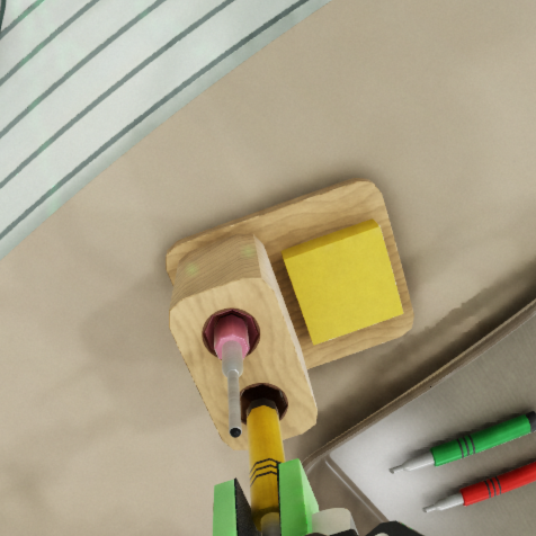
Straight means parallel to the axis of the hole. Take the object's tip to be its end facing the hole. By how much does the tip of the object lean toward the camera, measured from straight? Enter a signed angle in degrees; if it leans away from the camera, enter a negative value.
-4.2°
